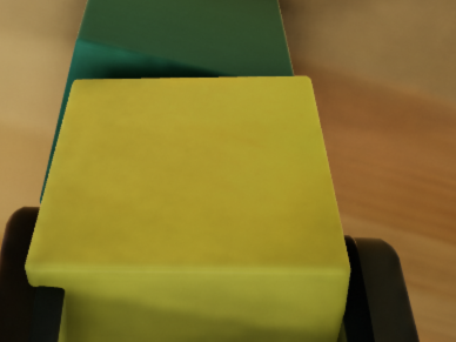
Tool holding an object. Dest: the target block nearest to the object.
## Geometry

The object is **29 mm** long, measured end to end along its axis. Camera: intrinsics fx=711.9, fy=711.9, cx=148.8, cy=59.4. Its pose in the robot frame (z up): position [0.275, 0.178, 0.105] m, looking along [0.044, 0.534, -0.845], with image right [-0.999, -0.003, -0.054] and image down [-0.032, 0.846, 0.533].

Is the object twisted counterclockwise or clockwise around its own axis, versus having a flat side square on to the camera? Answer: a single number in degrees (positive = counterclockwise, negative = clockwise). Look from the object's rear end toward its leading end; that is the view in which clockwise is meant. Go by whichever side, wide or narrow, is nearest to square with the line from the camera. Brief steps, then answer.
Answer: Across its leading end, its midline runs from (85, 164) to (304, 163)
Square to the camera, that would run from (85, 160) to (303, 166)
So it's rolled about 3° counterclockwise
Final answer: 3
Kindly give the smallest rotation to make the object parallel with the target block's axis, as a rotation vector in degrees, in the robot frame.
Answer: [2, -1, 0]
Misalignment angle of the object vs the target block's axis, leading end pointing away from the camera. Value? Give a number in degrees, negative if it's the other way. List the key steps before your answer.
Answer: Leading end at (193, 163)
20 mm back along its center line: (191, 288)
If it were straight, that would be at (193, 283)
The difference has a component of 4.3 px away from the camera
At about 6.2 px/mm, that's 4.3 / 6.2 = 0.7 mm
Its rear end leans asin(0.7 / 20) = 2° that way, so its leading end points towards the camera
Final answer: -2
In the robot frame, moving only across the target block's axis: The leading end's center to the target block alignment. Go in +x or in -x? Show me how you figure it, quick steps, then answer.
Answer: Move right ≈ -4.5 mm, along [-1.00, 0.00, 0.00]
Move away from the camera ≈ 0.5 mm, along [0.00, 1.00, 0.00]
x: -4.5 × -1.0 + 0.5 × 0.0 = 4.5 mm
Final answer: +x
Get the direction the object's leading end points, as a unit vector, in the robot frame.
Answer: [-0.01, -0.03, -1.00]
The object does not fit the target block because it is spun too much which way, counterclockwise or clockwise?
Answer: counterclockwise
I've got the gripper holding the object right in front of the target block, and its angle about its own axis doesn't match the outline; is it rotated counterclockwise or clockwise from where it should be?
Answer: It's rotated 18° counterclockwise from where it should be.
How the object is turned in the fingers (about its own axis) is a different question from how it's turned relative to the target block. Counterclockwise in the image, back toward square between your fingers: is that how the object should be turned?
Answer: No
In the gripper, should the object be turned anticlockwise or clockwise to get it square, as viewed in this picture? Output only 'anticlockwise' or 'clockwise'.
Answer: clockwise
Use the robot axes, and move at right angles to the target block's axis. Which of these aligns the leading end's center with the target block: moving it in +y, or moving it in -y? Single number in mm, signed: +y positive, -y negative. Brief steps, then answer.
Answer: Move right ≈ -4.5 mm, along [-1.00, 0.00, 0.00]
Move away from the camera ≈ 0.5 mm, along [0.00, 1.00, 0.00]
y: -4.5 × 0.0 + 0.5 × 1.0 = 0.5 mm
Final answer: 0.5
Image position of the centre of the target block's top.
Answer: (160, 154)
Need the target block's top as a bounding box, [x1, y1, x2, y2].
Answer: [36, 38, 302, 249]
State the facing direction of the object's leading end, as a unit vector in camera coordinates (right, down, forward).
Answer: [0.06, -0.56, 0.83]
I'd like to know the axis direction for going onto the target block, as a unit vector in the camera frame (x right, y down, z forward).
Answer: [0.05, -0.53, 0.84]
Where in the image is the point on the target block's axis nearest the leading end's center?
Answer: (159, 165)
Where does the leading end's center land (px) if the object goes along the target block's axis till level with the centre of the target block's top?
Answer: (193, 152)
